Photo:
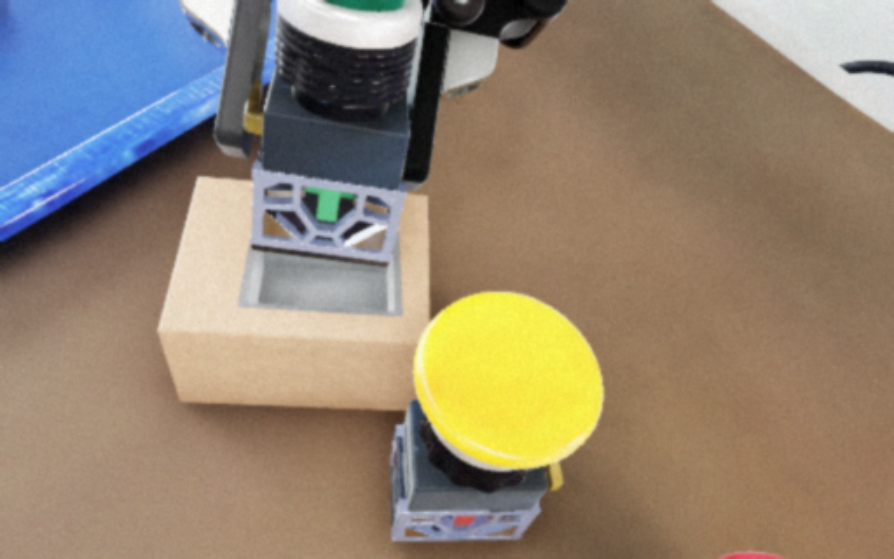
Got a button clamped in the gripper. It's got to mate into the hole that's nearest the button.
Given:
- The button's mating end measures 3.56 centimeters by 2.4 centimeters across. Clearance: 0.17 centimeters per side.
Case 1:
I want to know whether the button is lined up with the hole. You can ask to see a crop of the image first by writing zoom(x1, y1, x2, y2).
zoom(150, 0, 570, 420)
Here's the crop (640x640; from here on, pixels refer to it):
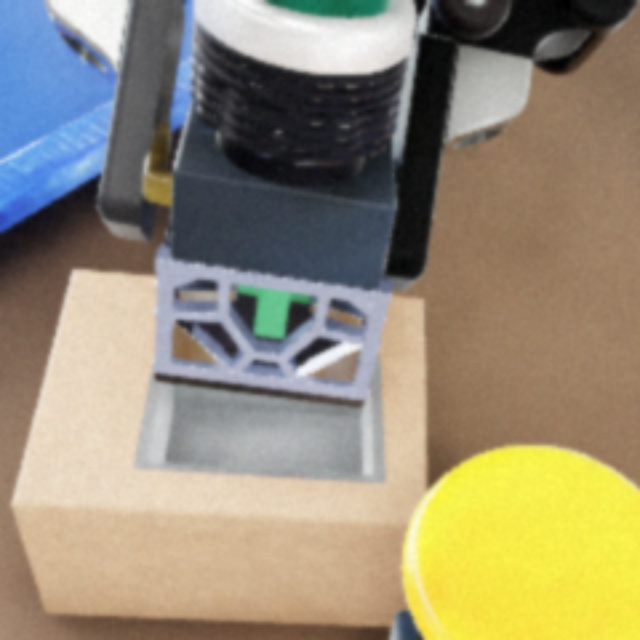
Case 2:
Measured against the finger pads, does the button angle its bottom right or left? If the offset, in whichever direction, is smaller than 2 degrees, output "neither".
neither
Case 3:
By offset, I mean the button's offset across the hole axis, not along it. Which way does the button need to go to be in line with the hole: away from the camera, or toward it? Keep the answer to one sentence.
It needs to go toward the camera.
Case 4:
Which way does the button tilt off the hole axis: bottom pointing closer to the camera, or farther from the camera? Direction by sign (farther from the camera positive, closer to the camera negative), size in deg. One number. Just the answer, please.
-8.1
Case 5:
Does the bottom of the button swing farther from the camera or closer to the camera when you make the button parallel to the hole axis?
farther
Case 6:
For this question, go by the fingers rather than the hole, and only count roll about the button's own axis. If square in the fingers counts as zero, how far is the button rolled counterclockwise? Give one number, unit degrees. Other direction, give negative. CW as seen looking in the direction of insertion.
-0.1
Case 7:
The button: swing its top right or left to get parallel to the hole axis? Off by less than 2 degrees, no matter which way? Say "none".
left
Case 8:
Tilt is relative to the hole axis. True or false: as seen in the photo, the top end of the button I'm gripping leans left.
False
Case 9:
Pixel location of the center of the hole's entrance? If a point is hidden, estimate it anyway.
(267, 407)
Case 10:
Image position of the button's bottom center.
(265, 354)
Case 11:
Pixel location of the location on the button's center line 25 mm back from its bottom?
(281, 237)
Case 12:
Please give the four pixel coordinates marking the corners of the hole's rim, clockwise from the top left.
(168, 343), (374, 358), (372, 475), (147, 462)
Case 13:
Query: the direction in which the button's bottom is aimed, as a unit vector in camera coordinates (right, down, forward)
[-0.22, 0.70, 0.67]
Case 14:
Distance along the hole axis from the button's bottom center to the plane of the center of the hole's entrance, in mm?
12 mm
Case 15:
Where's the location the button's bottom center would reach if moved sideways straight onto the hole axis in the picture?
(268, 365)
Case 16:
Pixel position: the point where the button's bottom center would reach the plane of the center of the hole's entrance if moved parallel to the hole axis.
(264, 397)
